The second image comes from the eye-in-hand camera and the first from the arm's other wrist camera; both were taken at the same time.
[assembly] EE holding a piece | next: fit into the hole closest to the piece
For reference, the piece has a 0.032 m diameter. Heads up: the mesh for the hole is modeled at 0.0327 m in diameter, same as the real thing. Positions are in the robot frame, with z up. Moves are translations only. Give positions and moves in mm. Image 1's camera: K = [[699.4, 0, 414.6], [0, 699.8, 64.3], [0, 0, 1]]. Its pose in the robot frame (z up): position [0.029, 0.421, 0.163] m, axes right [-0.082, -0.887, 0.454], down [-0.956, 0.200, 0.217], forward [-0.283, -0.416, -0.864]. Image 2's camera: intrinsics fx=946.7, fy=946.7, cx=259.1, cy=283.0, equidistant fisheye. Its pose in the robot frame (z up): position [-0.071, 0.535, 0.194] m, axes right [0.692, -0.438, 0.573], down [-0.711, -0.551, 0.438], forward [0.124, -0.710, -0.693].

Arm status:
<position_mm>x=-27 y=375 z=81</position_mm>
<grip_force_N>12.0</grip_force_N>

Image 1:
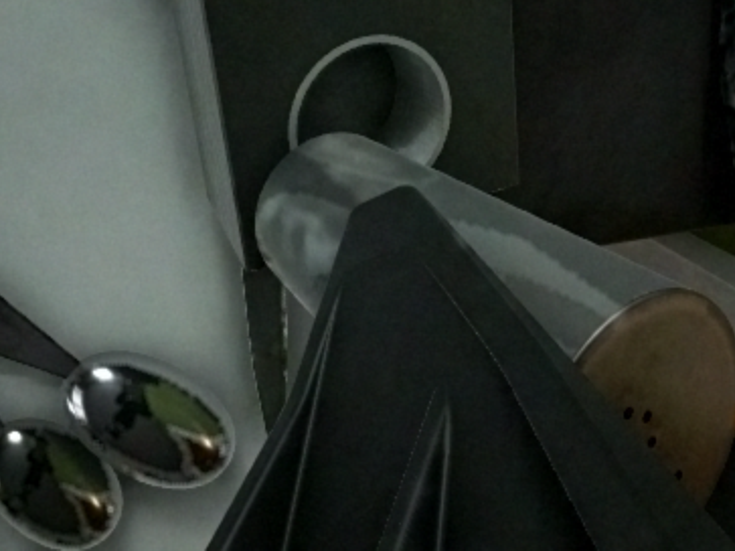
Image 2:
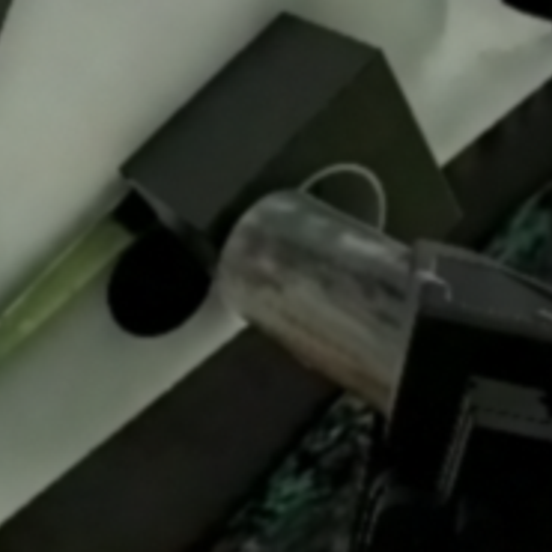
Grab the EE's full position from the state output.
x=-27 y=375 z=81
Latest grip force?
12.0 N
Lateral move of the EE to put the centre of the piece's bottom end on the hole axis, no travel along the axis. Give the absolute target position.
x=-12 y=363 z=81
